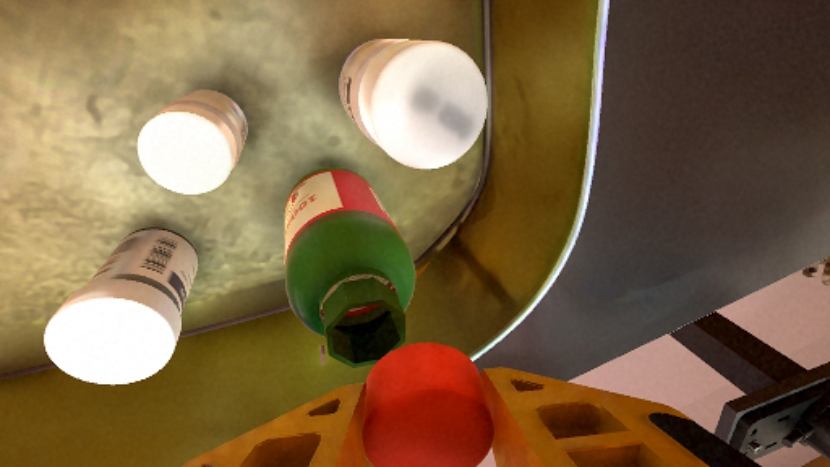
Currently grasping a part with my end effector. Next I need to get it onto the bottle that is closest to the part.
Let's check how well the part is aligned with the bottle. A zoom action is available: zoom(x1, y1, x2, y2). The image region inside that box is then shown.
zoom(290, 227, 530, 467)
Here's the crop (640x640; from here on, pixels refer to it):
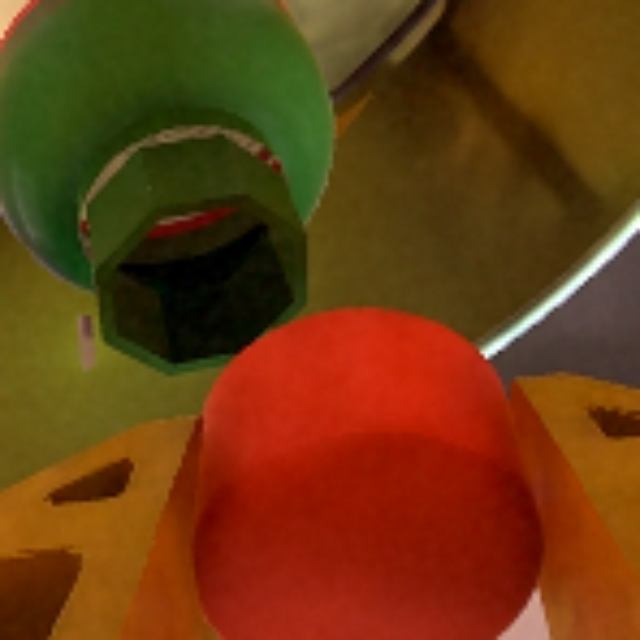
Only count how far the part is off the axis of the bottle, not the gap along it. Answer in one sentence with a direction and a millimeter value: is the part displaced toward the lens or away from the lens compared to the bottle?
It is displaced 6.9 mm away from the lens.
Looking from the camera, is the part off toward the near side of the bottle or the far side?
Far side
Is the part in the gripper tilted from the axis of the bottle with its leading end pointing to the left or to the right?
Right
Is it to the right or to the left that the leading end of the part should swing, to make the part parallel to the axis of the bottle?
Left
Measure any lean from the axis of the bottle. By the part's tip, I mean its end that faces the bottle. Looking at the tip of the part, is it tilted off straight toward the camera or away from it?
Away
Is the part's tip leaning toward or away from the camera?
It's leaning away from the camera.
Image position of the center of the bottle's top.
(204, 289)
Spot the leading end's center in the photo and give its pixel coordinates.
(355, 431)
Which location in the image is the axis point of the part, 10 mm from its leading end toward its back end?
(364, 524)
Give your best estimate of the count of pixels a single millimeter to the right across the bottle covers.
10.5
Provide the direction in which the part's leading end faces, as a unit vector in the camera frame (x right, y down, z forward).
[-0.06, -0.39, 0.92]
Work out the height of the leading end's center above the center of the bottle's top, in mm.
16.7 mm
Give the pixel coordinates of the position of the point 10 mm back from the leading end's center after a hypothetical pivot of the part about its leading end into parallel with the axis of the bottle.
(392, 525)
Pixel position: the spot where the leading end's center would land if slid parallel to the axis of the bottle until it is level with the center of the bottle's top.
(306, 306)
